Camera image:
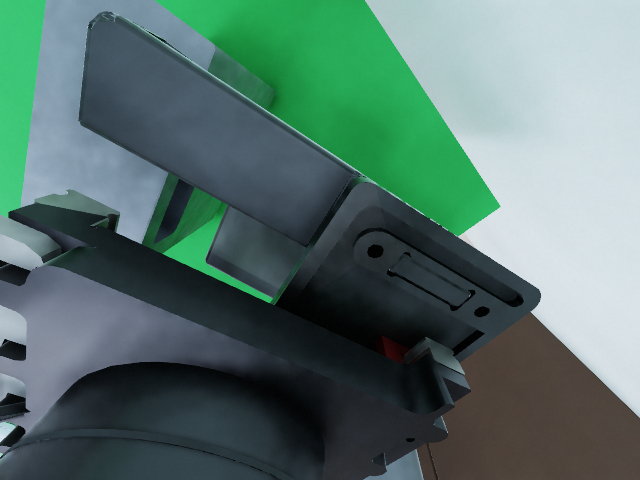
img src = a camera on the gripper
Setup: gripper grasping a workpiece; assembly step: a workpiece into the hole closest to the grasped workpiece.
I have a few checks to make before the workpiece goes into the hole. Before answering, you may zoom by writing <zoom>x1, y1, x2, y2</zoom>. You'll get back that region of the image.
<zoom>60, 30, 340, 310</zoom>
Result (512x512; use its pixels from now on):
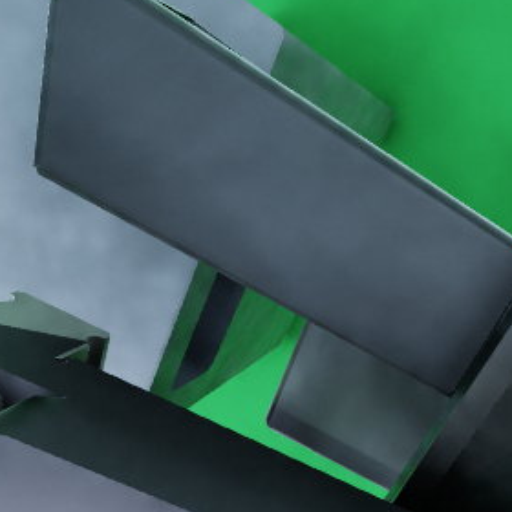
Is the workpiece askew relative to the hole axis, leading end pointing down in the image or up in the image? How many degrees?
Down, 2°
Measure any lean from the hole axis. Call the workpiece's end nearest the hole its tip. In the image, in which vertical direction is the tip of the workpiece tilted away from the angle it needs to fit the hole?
Down
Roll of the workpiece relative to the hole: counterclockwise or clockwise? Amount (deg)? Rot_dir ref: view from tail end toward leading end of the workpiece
Counterclockwise, 5°
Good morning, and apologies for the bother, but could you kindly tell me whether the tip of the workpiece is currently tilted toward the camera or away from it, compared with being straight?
Away
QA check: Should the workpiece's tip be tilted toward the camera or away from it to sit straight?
The tip should be tilted 2° toward the camera.
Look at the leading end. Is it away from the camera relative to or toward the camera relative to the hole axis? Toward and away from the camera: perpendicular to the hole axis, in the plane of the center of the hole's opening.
Away
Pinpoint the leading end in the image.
(309,326)
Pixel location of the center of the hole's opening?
(237,271)
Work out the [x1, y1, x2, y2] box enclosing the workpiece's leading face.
[259, 213, 365, 424]
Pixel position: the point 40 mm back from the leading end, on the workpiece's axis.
(417,388)
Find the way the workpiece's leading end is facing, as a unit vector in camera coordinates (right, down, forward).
[-0.85, -0.50, -0.14]
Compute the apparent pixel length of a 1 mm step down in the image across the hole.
3.6
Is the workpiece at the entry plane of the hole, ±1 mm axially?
No
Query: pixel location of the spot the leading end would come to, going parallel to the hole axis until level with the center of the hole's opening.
(250,290)
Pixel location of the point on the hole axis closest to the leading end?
(303,312)
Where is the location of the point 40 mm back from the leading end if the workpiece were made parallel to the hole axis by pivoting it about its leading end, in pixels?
(415,391)
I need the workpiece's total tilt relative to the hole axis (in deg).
3°
